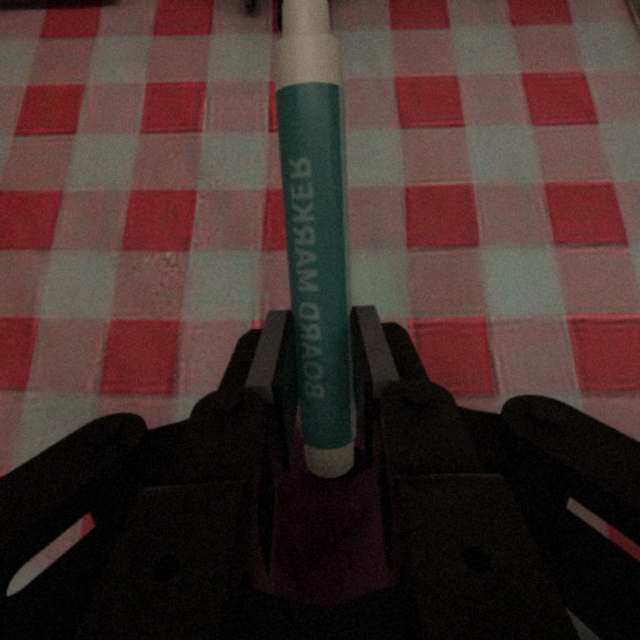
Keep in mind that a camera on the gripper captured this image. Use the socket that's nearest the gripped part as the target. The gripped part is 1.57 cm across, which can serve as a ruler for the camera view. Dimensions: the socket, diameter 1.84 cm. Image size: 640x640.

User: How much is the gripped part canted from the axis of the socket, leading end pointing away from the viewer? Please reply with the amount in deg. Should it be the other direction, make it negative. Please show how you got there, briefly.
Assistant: If it were straight, the gripped part would be seen about 57° from end-on
It's seen about 56° from end-on
Its rear end leans 57 - 56 = 1° toward the viewer, so its leading end points away from the viewer
Answer: 1
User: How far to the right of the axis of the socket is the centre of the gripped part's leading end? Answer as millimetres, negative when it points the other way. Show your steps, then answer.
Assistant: Leading end at (330, 464), socket at (339, 460)
Gap along the axis ≈ 2.0 mm
Pushed straight in, it lands at (330, 470)
Its miss has a component of 9.3 px to the left
Scale that way ≈ 3.38 px/mm
Offset = 9.3 / 3.38 = 2.8 mm
Answer: -2.8
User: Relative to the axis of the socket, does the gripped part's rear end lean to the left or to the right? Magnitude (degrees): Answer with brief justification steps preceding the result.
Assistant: Leading end at (330, 464)
50 mm back along its center line: (320, 294)
If it were straight, that would be at (321, 293)
The difference has a component of 0.6 px to the left
At about 3.86 px/mm, that's 0.6 / 3.86 = 0.2 mm
Its rear end leans asin(0.2 / 50) = 0° that way
Answer: 0 deg
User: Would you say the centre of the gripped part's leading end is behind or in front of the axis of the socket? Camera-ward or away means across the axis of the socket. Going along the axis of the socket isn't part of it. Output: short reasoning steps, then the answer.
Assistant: Leading end at (330, 464), socket at (339, 460)
Gap along the axis ≈ 2.0 mm
Pushed straight in, it lands at (330, 470)
Its miss has a component of 9.6 px toward the viewer
Scale that way ≈ 1.98 px/mm
Offset = 9.6 / 1.98 = 4.8 mm
Answer: In front
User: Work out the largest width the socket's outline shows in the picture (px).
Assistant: 61 px
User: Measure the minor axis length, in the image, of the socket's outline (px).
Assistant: 35 px
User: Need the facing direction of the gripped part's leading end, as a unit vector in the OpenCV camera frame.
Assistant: [0.05, 0.97, 0.25]
